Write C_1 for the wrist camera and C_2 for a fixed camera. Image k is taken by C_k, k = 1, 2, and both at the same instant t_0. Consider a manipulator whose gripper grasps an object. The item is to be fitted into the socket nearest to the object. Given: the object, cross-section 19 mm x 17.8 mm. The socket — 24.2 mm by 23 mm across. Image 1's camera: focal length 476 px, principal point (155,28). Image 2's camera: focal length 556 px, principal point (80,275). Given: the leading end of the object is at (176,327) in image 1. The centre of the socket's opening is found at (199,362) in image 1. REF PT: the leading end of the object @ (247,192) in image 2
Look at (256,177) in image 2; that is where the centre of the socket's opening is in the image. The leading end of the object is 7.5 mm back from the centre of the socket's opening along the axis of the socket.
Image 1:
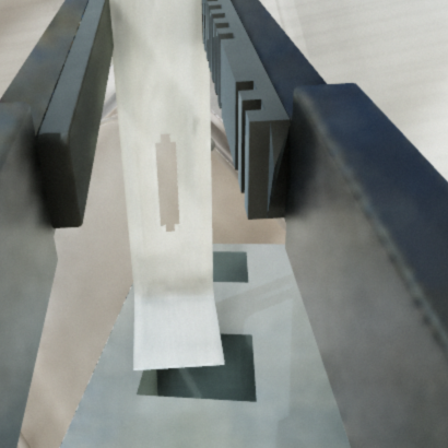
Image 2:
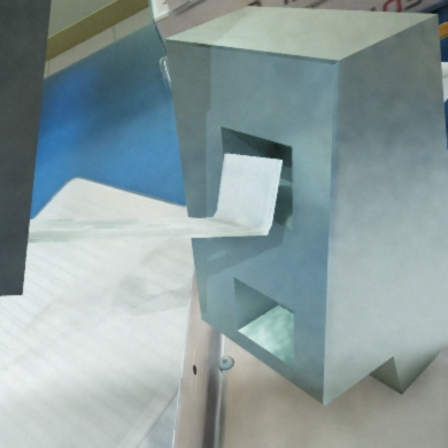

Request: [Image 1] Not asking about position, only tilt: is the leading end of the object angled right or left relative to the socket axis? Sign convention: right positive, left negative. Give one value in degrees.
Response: 0
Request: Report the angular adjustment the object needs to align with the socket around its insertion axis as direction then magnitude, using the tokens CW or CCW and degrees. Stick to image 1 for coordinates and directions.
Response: CW 9
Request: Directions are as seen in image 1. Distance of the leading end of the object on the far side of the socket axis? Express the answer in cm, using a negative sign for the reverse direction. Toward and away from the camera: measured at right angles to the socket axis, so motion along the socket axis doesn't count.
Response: 0.02
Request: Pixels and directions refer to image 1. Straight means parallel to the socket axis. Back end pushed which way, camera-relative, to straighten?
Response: Away from the camera.
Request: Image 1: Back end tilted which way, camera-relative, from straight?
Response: Toward the camera.
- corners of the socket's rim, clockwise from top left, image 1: (154,331), (252,334), (256,402), (136,394)
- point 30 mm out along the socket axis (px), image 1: (191,225)
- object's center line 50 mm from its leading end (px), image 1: (166,138)
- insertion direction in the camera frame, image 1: [0.05, 1.00, -0.07]
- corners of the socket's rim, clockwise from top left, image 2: (220,126), (292,146), (292,230), (227,201)
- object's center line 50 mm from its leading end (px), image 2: (68,190)
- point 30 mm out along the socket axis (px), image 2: (164,225)
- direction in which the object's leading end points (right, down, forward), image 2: [0.89, -0.06, 0.46]
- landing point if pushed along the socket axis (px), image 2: (269,180)
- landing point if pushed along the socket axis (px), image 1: (178,362)
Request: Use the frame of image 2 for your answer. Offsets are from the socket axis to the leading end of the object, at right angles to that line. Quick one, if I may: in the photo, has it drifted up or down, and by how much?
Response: Down, 2.5 mm
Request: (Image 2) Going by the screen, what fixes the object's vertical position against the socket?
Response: Bring it higher
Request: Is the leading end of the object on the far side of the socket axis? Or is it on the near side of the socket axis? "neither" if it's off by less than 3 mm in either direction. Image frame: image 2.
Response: near side
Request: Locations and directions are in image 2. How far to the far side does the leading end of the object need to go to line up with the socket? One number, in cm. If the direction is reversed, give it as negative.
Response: 0.41
